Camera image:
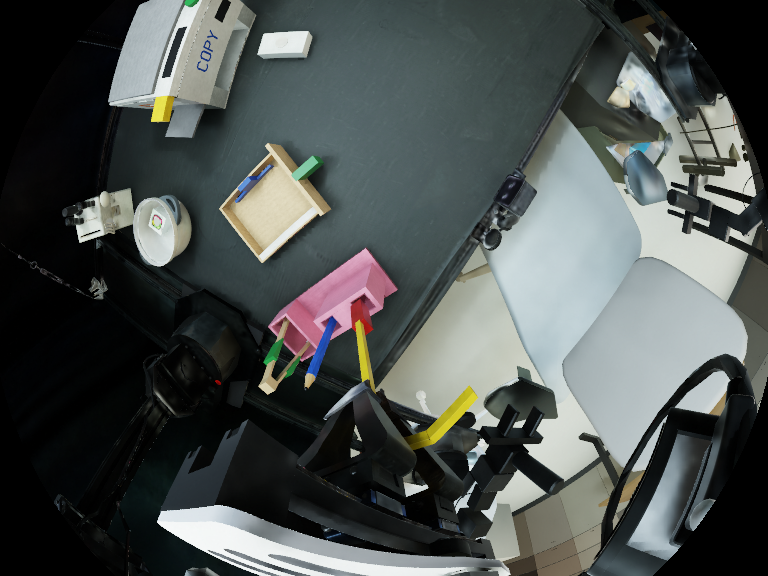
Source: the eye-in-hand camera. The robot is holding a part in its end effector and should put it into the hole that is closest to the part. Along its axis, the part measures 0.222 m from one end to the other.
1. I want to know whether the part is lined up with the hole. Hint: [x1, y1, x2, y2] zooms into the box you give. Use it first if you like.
[310, 260, 410, 360]
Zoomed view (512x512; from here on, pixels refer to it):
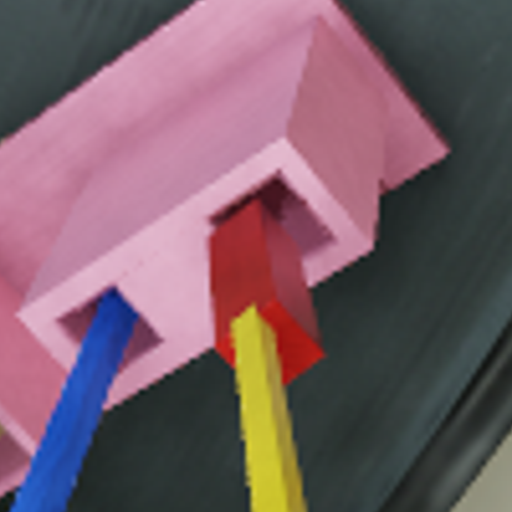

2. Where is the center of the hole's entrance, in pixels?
(270, 230)

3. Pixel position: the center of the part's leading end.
(252, 241)

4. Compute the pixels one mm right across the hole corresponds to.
4.4

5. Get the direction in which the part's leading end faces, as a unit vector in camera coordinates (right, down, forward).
[-0.14, -0.28, 0.95]

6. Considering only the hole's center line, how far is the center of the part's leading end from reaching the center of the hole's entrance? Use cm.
0.46 cm

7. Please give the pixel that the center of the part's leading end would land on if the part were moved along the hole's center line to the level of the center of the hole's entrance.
(254, 232)

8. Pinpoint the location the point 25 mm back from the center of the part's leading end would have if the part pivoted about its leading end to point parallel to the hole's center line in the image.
(236, 297)

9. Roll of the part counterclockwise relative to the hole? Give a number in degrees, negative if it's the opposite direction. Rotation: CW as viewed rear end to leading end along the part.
+0.9

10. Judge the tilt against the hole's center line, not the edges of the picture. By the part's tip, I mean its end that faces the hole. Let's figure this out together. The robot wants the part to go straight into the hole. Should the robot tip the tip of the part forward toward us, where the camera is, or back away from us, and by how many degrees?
Forward toward us, 10.7 degrees.

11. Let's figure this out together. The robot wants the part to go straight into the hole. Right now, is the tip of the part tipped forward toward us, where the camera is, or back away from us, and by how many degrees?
Back away from us, 10.7 degrees.

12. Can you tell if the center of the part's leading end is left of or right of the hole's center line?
Left

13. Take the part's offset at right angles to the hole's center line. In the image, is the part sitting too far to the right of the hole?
No

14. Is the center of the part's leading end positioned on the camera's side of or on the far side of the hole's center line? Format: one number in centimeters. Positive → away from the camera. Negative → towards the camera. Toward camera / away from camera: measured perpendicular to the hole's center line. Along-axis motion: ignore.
+0.14

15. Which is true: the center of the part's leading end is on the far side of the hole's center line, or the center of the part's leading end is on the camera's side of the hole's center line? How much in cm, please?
0.14 cm to the far side

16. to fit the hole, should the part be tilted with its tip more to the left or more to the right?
right

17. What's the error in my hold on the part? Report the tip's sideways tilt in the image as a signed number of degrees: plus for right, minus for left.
-8.5°
